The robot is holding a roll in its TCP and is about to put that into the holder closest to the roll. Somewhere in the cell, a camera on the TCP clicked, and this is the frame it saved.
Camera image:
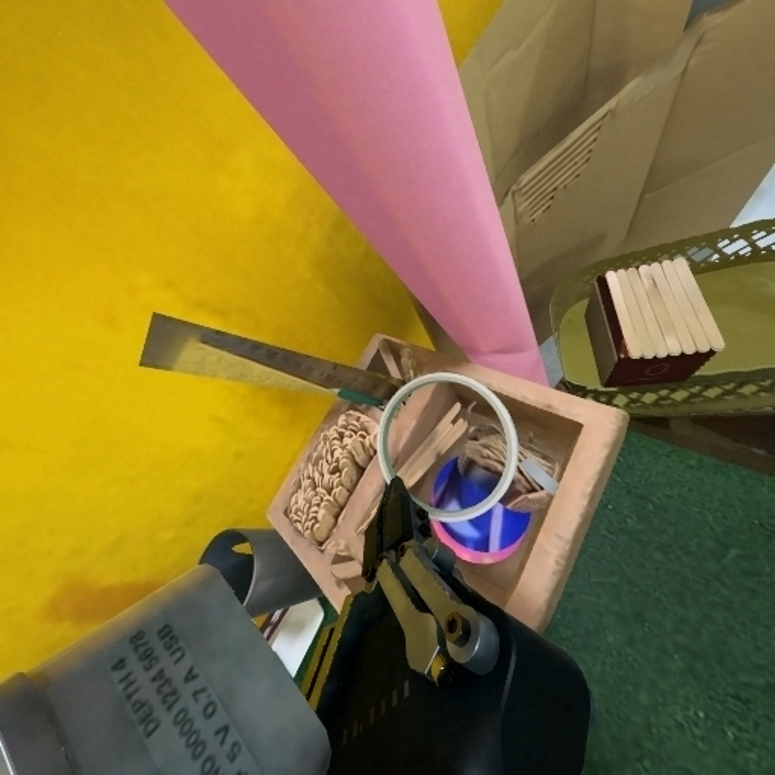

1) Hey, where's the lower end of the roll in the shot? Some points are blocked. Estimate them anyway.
(441, 443)

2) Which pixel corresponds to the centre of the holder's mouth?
(461, 475)

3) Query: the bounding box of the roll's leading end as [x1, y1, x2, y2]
[382, 374, 518, 519]

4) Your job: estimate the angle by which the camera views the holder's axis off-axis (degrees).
13

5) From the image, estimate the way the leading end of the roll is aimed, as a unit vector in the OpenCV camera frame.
[0.52, 0.14, 0.84]

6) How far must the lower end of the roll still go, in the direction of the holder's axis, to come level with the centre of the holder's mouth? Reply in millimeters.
Unclear when looking along the axis: about 21 to 42 mm. A look from the side would help.

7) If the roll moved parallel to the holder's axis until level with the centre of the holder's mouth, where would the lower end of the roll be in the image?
(450, 453)

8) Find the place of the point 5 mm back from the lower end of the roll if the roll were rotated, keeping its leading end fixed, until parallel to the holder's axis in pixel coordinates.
(439, 441)

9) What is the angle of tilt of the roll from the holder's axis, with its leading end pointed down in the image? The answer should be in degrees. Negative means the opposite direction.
-15

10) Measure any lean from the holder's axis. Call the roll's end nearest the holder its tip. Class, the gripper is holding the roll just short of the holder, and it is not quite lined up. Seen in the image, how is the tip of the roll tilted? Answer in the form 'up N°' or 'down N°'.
up 15°

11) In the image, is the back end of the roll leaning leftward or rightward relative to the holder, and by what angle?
Leftward, 9°

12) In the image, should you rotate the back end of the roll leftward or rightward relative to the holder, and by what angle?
Rightward, 9°

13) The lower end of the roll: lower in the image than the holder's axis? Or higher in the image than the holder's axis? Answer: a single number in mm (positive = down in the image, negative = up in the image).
-15.1

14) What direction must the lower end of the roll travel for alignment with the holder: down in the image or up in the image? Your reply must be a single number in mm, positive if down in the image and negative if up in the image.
15.1
